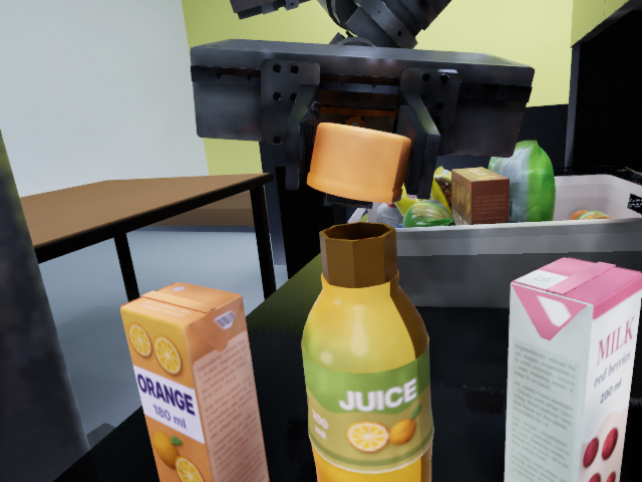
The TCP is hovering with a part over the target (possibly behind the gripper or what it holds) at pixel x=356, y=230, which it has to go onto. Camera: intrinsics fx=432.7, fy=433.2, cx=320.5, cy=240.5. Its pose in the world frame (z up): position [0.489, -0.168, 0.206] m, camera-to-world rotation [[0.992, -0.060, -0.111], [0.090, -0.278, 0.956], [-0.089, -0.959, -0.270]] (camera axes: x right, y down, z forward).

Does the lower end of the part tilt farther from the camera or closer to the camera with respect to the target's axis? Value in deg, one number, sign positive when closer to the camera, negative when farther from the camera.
-1

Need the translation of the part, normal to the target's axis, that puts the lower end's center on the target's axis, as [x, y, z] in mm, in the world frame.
[0.0, 0.2, 0.0]

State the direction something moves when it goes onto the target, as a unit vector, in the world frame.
[0.00, 0.00, -1.00]

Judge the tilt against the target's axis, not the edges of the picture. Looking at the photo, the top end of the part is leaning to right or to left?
right

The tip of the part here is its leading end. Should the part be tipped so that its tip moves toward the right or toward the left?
Its tip should move toward the right.

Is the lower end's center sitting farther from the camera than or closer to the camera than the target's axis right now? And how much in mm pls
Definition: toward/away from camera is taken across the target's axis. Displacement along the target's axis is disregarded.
Closer, 0.2 mm
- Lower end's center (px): (353, 189)
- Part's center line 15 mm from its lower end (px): (362, 143)
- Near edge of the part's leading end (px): (354, 199)
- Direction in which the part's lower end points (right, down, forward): [-0.16, 0.94, 0.30]
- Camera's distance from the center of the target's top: 14.5 cm
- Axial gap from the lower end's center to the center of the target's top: 13.8 mm
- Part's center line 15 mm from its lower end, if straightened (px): (350, 142)
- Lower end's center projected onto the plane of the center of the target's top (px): (356, 230)
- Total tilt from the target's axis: 15 degrees
